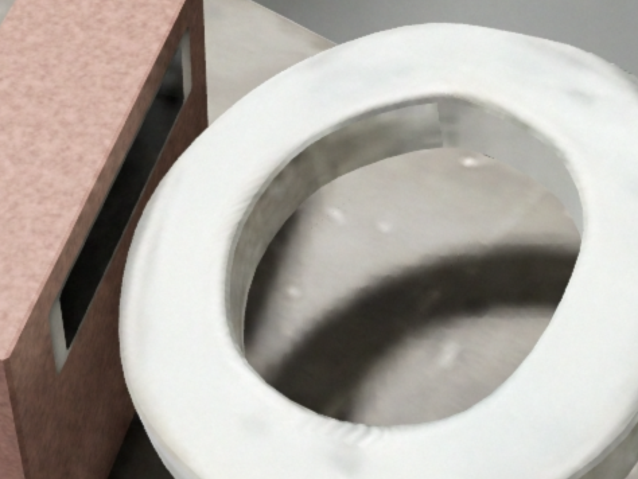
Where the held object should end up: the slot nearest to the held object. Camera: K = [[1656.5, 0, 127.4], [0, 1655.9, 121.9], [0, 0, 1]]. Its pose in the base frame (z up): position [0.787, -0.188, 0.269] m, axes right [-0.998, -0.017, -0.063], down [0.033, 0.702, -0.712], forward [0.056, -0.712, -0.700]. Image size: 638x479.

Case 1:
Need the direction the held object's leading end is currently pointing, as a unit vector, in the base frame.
[0.91, -0.41, -0.11]
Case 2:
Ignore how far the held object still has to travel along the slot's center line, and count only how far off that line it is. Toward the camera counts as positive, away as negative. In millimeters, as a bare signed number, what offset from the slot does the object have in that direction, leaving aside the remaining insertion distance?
2.3
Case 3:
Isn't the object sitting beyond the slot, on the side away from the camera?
No
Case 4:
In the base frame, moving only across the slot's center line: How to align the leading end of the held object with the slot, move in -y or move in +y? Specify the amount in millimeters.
-y, 5.9 mm
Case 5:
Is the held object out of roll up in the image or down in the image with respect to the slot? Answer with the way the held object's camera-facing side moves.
Down
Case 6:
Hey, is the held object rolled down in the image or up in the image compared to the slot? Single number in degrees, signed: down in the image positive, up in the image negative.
9.6
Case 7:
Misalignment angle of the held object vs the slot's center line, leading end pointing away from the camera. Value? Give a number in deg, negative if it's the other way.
8.6
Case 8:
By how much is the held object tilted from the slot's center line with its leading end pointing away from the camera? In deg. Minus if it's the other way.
8.6
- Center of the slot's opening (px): (127, 189)
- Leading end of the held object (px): (151, 231)
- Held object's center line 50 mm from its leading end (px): (432, 296)
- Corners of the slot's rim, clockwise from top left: (181, 43), (184, 100), (66, 352), (58, 296)
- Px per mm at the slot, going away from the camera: 1.6
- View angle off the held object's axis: 66.8 degrees
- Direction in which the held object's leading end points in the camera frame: [-0.89, -0.18, 0.42]
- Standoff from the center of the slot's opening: 6.5 mm
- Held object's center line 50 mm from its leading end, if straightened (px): (440, 295)
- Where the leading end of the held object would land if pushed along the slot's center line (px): (116, 223)
